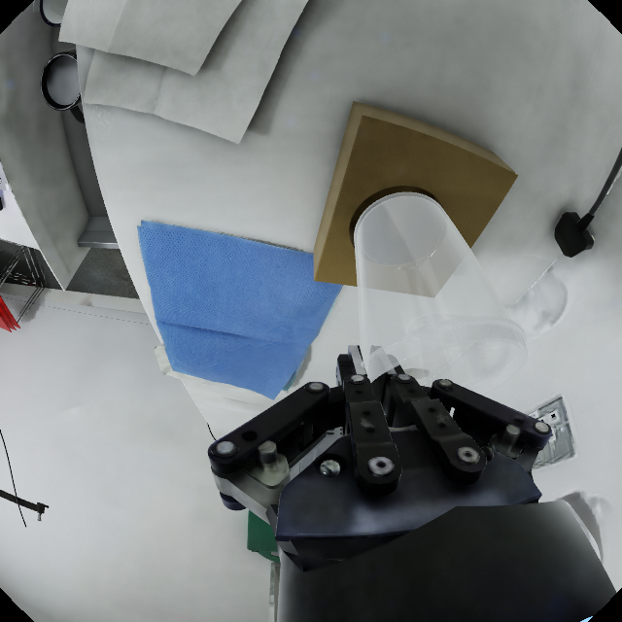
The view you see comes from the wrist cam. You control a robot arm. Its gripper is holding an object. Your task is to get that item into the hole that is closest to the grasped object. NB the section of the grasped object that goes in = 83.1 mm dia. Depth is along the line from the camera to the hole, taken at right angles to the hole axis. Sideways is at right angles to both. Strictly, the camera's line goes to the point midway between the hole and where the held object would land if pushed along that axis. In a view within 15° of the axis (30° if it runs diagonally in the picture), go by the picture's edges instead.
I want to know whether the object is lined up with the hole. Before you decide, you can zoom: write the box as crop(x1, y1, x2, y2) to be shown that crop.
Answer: crop(210, 100, 560, 450)
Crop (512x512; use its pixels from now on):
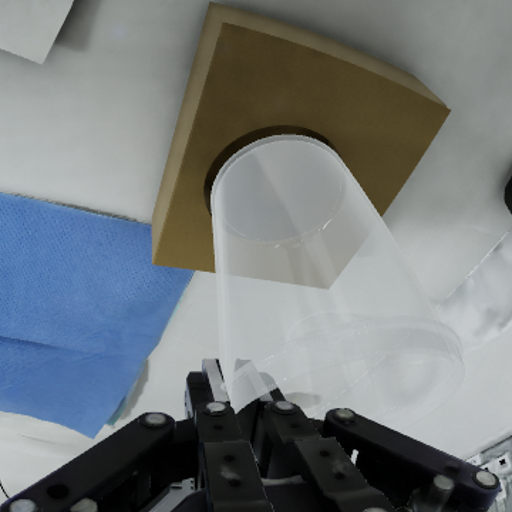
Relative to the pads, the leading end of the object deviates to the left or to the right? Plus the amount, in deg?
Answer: Left, 1°
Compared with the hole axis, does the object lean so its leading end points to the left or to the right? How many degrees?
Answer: 0°
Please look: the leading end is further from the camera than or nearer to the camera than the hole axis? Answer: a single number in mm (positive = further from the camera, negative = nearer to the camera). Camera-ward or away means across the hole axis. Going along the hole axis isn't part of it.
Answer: -1.0
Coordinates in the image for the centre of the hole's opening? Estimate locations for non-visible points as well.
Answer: (276, 189)
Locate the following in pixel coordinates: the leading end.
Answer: (280, 194)
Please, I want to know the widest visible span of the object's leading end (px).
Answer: 139 px
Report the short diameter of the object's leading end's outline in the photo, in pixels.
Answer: 108 px
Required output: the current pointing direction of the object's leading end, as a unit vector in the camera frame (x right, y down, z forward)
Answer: [0.00, -0.80, 0.60]
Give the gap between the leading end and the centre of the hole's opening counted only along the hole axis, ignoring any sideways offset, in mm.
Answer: 6.6 mm
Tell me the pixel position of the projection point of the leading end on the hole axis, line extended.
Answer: (279, 196)
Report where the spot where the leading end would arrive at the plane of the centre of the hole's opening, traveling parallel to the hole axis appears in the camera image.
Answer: (278, 187)
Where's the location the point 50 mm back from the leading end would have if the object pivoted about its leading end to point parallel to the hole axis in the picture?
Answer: (302, 260)
